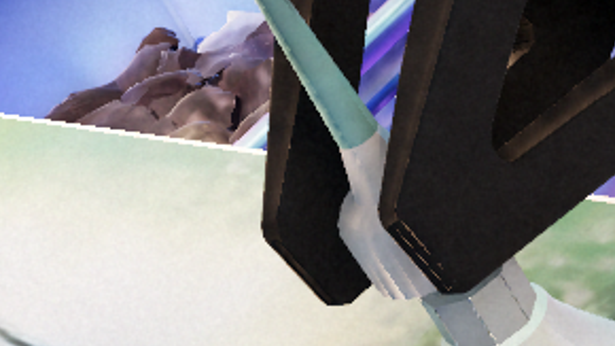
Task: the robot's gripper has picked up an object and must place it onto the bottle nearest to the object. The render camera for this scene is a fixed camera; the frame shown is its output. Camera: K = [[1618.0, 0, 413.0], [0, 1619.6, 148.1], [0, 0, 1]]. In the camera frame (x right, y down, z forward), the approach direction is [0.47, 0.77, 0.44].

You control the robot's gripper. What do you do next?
Shift the object 1.6 mm right and 1.1 mm toward the camera. Then slide it straight on.
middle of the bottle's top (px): (462, 271)
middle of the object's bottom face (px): (436, 254)
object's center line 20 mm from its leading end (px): (352, 124)
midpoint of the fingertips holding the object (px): (358, 268)
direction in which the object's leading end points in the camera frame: [0.48, 0.76, 0.43]
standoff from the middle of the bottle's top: 3.1 mm
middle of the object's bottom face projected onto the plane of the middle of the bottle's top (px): (448, 274)
